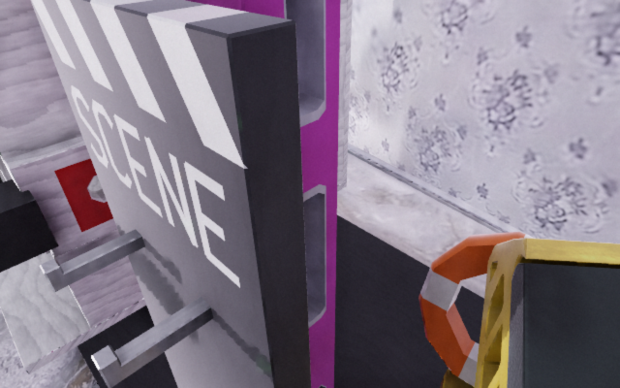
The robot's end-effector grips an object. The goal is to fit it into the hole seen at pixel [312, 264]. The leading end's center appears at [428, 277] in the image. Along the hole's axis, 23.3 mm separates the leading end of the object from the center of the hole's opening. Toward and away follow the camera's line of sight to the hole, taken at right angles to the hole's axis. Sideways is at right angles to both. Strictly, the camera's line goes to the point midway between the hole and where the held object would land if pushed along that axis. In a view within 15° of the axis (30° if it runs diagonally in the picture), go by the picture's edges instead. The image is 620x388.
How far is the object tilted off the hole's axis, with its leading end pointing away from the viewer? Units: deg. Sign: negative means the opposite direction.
-7.4

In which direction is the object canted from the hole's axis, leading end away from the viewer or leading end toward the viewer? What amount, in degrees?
Toward, 7.4°

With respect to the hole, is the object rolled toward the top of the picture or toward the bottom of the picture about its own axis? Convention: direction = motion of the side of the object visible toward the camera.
Up

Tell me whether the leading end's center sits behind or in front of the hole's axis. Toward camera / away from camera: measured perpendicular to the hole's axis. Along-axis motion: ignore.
Behind

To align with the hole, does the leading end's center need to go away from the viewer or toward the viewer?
Toward

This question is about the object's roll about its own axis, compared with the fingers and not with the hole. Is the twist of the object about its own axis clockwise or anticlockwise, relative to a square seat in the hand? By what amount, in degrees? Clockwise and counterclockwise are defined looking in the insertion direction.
Clockwise, 19.8°

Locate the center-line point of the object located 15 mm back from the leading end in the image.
[477, 303]

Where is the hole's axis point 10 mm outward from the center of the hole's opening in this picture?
[338, 282]

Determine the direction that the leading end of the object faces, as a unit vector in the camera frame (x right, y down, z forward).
[-0.79, -0.38, 0.48]

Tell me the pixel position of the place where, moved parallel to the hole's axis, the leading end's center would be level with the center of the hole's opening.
[366, 242]

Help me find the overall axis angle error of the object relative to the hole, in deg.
8.1°
